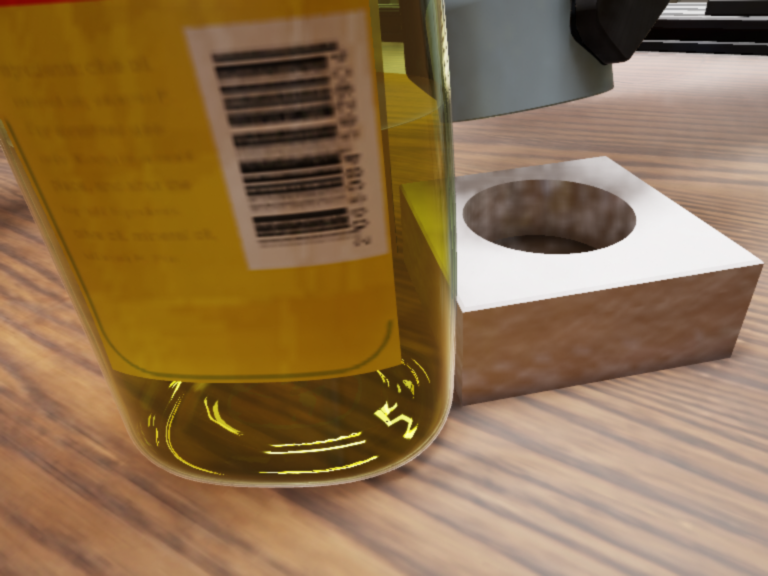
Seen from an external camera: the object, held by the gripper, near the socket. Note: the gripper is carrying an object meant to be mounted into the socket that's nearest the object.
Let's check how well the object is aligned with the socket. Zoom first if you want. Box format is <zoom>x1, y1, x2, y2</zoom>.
<zoom>328, 0, 768, 440</zoom>
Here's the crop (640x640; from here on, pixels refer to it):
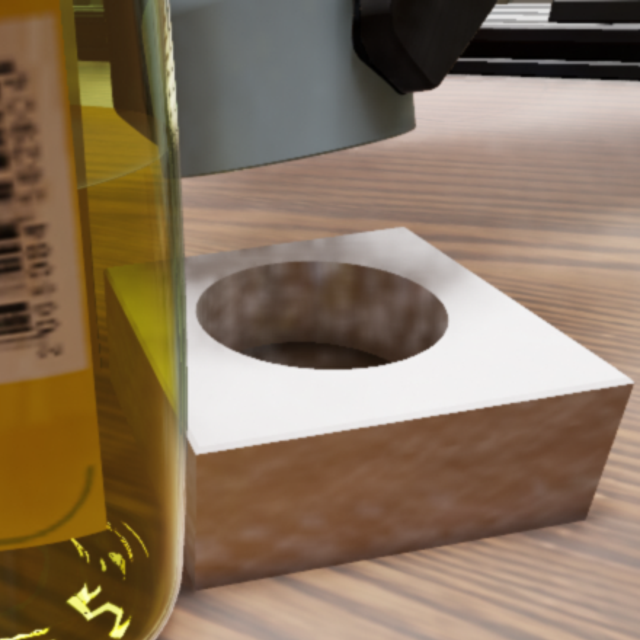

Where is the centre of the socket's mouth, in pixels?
[317, 308]

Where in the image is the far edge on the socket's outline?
[319, 261]

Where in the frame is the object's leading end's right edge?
[415, 127]

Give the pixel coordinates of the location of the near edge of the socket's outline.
[315, 369]

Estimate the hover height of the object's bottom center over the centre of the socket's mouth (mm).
24 mm

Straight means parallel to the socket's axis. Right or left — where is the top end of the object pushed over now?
It is pushed over to the left.

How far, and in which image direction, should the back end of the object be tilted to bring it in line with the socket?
11° to the right

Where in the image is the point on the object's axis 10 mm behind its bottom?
[275, 76]

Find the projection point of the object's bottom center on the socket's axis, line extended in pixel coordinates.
[332, 152]

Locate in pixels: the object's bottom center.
[283, 153]

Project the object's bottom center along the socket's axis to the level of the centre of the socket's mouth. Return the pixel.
[274, 307]

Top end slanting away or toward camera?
away

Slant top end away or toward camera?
toward
